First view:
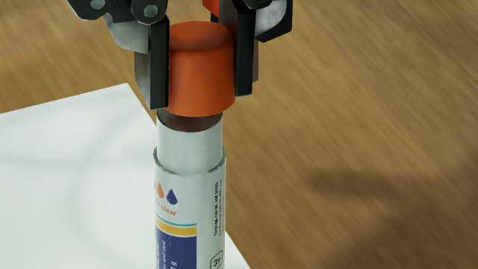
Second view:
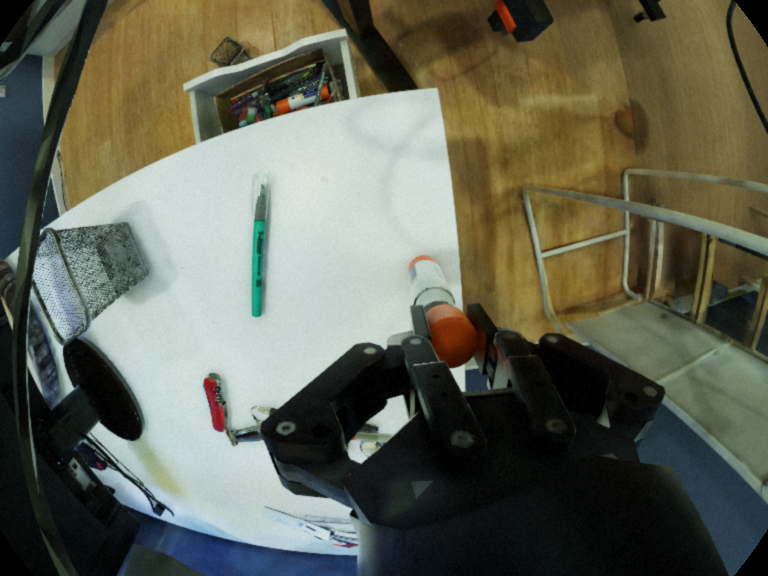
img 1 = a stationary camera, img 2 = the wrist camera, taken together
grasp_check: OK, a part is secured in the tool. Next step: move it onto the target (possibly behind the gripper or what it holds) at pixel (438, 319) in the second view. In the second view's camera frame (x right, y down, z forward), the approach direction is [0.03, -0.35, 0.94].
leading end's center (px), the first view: (197, 99)
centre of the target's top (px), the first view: (189, 112)
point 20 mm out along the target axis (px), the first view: (189, 67)
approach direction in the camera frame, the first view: [-0.02, 0.79, 0.61]
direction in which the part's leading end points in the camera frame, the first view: [0.02, 0.88, 0.48]
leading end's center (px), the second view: (443, 328)
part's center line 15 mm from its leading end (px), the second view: (448, 337)
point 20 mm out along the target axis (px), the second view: (443, 336)
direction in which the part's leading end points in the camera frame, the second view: [0.03, -0.18, 0.98]
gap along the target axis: 7 mm
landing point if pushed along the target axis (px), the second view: (442, 322)
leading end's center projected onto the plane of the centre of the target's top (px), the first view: (197, 114)
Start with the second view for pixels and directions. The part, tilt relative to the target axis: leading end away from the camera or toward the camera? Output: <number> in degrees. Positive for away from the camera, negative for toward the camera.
+9
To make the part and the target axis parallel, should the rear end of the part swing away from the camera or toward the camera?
away
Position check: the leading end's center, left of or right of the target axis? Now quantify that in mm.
2 mm right
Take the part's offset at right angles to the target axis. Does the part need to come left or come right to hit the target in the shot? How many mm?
Left, 2 mm
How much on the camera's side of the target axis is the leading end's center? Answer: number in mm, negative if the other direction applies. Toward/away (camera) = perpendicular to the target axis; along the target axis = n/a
-2
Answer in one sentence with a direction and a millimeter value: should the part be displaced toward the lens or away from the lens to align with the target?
It should be displaced 2 mm toward the lens.
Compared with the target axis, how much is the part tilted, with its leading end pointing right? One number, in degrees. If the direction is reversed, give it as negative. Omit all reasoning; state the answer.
-3
